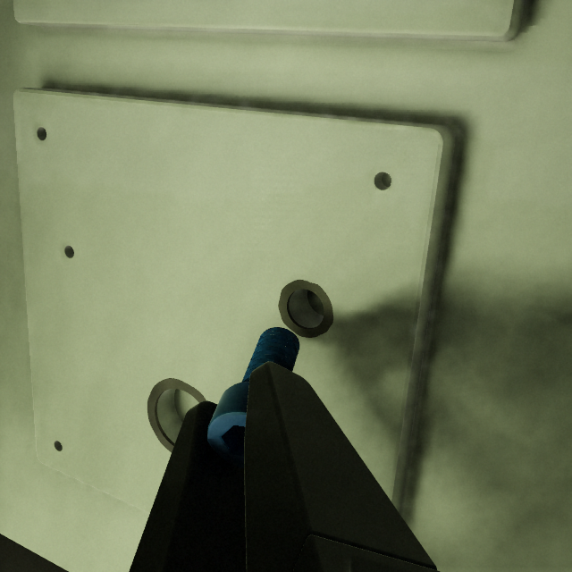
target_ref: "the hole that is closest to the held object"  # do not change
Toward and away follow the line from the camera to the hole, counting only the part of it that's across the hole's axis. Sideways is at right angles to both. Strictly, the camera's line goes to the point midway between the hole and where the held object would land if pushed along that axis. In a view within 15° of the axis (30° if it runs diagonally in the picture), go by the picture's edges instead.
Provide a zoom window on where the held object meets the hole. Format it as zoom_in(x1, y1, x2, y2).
zoom_in(230, 270, 350, 390)
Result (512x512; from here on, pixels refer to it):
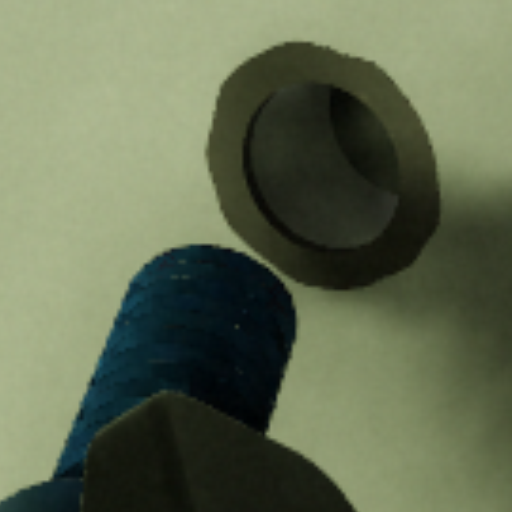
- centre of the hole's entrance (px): (320,168)
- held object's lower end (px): (212,311)
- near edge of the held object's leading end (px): (275,268)
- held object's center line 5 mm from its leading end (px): (190,374)
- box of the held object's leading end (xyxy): [128, 238, 298, 381]
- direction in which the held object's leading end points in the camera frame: [0.20, -0.50, 0.84]
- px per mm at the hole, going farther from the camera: 17.1
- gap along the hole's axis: 9.0 mm
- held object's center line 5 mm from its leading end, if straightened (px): (160,346)
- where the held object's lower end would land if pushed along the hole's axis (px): (298,253)

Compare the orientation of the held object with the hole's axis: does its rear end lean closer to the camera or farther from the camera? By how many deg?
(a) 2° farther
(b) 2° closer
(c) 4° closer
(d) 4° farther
c

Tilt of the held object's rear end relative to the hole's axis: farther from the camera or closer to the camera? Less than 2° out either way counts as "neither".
closer

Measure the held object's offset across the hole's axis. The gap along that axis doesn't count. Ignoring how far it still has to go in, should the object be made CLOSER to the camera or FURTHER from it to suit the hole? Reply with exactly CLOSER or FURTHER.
CLOSER

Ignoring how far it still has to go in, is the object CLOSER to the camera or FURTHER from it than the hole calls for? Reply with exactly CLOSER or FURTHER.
FURTHER
